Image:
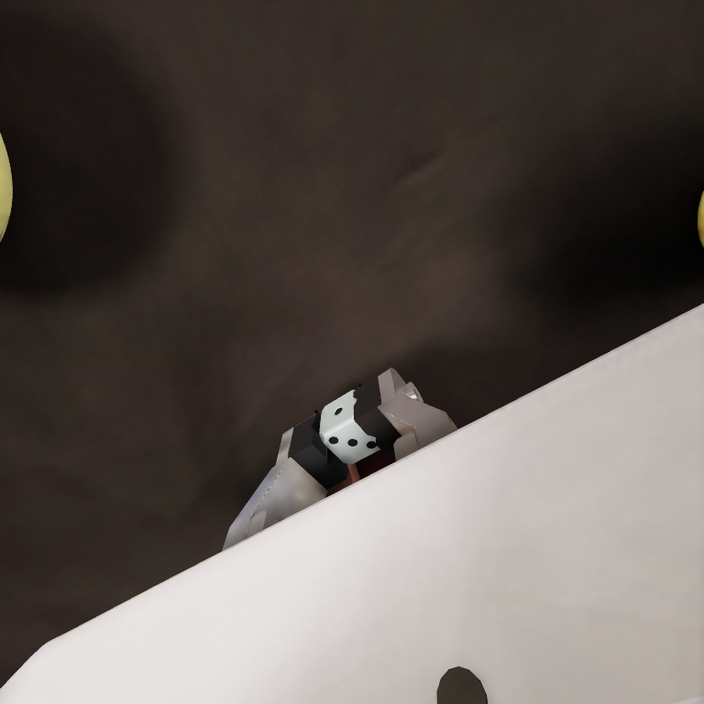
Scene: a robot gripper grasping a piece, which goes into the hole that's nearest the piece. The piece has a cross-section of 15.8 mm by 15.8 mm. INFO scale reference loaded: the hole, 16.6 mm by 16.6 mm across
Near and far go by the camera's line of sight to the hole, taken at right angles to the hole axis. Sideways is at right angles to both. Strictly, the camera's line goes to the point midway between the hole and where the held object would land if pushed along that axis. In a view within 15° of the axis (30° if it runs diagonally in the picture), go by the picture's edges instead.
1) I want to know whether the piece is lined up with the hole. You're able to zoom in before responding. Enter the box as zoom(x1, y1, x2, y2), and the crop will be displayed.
zoom(310, 380, 430, 500)
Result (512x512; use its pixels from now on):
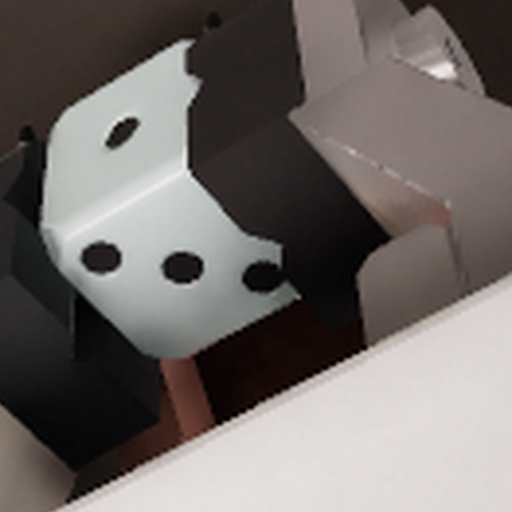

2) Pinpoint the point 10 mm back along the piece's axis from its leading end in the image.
[166, 179]

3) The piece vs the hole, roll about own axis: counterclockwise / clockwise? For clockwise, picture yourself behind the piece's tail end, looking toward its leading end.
clockwise

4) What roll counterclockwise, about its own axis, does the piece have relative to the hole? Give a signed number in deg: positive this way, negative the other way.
-9

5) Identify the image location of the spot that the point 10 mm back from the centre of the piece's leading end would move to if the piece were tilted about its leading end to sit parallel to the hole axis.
[183, 197]

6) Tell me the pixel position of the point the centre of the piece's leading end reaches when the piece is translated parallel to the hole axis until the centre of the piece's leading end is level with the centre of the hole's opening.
[271, 294]

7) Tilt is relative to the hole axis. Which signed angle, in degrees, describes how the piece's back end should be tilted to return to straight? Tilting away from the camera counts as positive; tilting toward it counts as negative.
-17°

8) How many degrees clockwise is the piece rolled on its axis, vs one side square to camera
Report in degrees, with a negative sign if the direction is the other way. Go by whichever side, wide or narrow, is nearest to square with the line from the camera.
26

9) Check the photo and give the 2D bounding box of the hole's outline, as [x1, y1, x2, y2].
[136, 188, 375, 457]

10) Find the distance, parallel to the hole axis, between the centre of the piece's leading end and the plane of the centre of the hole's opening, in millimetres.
5.8 mm

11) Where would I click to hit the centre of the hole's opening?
[248, 316]

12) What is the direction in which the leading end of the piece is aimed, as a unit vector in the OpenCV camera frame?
[0.58, 0.71, 0.39]

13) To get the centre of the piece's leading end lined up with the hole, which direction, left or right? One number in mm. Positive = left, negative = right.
2.6
